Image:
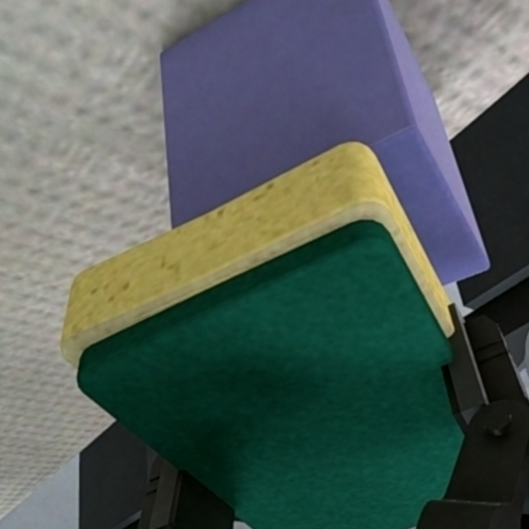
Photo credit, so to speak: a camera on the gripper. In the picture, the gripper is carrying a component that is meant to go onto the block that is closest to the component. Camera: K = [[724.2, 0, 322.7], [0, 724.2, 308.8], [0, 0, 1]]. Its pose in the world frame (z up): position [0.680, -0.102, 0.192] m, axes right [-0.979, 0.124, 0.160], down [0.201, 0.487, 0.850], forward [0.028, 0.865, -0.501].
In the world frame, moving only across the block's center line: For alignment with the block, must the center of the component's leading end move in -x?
yes

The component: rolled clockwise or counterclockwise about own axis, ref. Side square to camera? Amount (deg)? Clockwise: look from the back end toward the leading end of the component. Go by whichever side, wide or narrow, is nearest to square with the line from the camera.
21 degrees counterclockwise

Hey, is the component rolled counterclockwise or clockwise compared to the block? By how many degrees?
1 degree clockwise

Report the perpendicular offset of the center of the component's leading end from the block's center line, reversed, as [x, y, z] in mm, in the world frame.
[-11.8, 5.8, 0.0]

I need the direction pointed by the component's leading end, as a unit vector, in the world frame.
[-0.01, 0.26, -0.97]

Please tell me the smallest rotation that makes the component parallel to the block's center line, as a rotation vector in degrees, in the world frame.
[-15, 0, 0]

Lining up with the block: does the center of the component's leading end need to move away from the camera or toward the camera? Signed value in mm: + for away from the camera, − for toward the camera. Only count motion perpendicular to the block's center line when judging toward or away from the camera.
5.5

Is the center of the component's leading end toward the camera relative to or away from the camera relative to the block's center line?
toward

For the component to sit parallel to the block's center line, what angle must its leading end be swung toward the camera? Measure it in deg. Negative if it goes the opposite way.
15

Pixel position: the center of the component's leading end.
(314, 348)

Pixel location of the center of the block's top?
(341, 257)

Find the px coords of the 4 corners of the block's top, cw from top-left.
(159, 243), (418, 127), (493, 270), (291, 345)

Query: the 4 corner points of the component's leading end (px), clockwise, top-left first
(63, 276), (362, 129), (504, 402), (284, 484)

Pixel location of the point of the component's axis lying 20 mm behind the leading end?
(323, 410)

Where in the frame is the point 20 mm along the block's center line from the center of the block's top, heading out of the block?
(354, 318)

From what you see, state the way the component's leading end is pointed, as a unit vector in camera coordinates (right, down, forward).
[-0.11, -0.70, 0.71]

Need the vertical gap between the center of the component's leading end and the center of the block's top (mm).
29.6

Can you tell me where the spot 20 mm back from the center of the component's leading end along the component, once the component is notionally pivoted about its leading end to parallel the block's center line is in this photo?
(326, 420)
